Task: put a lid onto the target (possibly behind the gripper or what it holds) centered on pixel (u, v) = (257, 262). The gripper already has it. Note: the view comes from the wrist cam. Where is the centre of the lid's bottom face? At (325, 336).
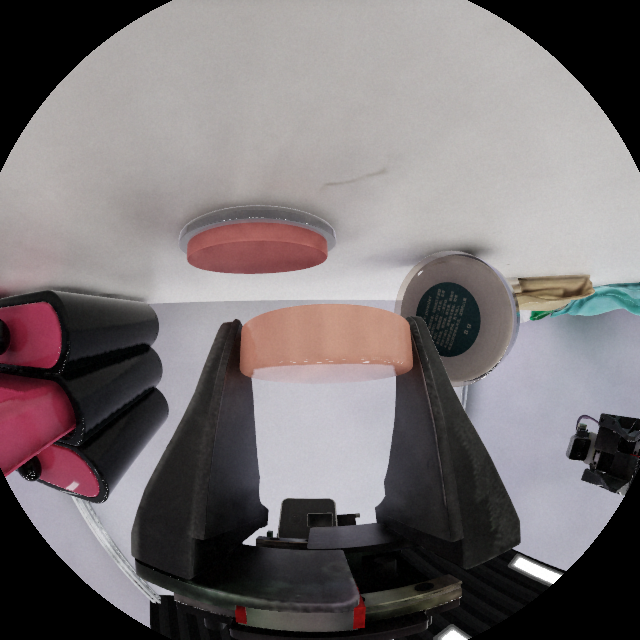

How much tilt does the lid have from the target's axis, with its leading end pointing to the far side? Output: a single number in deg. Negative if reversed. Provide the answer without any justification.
21
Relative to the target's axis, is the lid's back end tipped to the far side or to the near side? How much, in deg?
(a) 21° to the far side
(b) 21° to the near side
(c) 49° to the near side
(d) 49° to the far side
b
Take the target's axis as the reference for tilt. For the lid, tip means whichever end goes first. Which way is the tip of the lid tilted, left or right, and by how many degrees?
Right, 3 degrees
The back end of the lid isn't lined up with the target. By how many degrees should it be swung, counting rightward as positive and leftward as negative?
+3°
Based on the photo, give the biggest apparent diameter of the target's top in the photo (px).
140 px
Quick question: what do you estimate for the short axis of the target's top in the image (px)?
33 px
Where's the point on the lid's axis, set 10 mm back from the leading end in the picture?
(326, 365)
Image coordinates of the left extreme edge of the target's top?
(191, 267)
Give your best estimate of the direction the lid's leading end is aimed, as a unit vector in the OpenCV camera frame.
[-0.01, -0.94, 0.34]
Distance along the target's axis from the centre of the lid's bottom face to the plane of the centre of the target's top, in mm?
26.1 mm
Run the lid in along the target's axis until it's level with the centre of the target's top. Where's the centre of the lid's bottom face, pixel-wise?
(323, 259)
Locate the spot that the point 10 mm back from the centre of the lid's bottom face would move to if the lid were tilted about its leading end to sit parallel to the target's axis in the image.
(326, 365)
